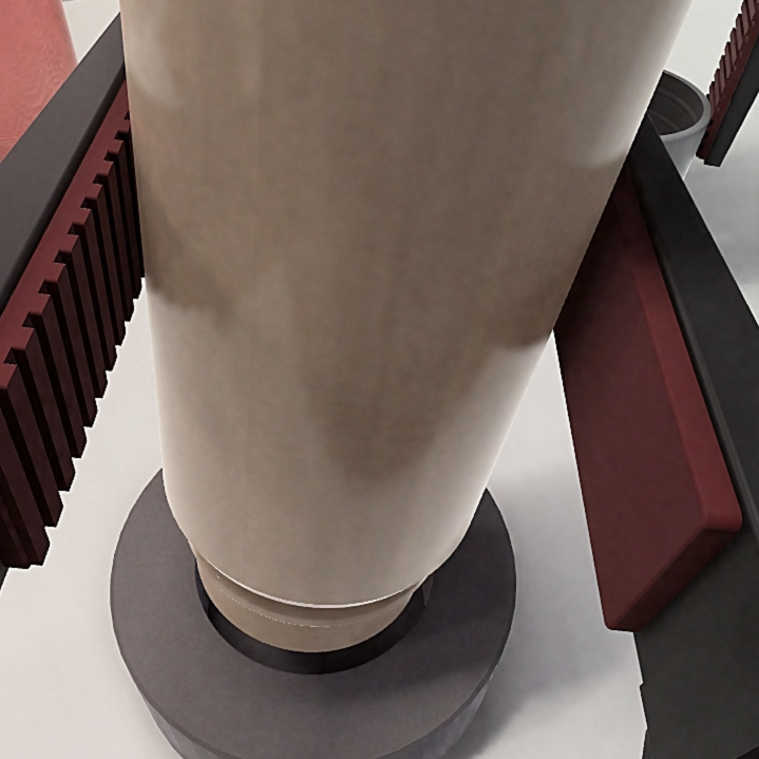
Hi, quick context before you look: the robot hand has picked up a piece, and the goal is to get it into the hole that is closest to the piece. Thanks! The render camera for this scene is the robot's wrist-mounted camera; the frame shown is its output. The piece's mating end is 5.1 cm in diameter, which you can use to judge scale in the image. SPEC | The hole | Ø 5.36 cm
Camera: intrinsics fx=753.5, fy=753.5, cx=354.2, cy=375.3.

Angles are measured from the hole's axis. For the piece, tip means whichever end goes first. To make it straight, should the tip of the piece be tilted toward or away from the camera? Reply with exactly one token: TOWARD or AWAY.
AWAY
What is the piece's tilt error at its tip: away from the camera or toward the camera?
The tip is off by 2° toward the camera.
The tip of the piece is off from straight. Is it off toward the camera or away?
toward
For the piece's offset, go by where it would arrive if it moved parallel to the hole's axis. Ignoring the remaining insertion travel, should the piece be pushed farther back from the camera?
Yes.
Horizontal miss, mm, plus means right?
-1.0 mm
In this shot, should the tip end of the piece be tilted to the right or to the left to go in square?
It should be tilted to the right.
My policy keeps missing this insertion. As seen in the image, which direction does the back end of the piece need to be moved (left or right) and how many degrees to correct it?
Left, 6 degrees
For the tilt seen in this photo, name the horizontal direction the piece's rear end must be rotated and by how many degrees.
Left, 6°
